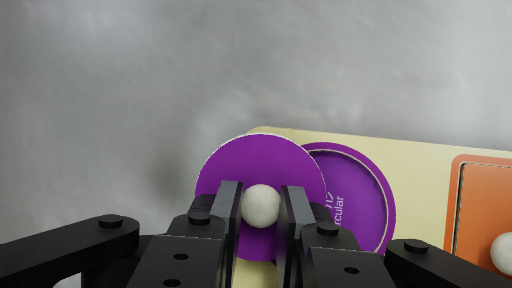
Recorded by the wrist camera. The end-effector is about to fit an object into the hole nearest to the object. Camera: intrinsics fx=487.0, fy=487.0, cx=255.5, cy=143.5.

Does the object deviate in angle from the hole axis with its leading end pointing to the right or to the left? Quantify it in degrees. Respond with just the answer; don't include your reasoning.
Left, 11°

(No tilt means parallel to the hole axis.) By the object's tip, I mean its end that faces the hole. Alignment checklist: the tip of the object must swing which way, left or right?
right

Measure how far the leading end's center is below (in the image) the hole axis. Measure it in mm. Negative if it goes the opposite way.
-5.8

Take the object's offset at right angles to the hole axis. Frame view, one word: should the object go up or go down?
down

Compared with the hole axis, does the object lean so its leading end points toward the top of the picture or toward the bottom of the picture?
Up

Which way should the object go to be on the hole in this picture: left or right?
right

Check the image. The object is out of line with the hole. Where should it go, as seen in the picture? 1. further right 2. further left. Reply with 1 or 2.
1

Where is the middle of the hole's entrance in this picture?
[322, 212]

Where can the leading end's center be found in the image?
[260, 196]

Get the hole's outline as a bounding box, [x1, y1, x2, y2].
[260, 150, 386, 276]

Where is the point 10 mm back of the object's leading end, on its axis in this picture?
[260, 205]

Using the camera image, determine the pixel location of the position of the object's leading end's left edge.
[195, 199]

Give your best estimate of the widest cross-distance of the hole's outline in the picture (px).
128 px

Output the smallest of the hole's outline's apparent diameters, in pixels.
124 px

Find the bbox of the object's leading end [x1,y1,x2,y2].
[195, 132, 325, 257]

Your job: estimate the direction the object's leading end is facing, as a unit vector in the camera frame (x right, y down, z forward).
[0.00, -0.16, 0.99]

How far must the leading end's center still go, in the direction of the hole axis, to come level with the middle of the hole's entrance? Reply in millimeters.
Can't tell exactly from nearly end-on: probably 9 to 27 mm. A side view would help.

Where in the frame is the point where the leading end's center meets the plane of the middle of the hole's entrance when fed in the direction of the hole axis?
[267, 195]

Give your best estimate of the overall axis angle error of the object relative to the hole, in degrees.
18°
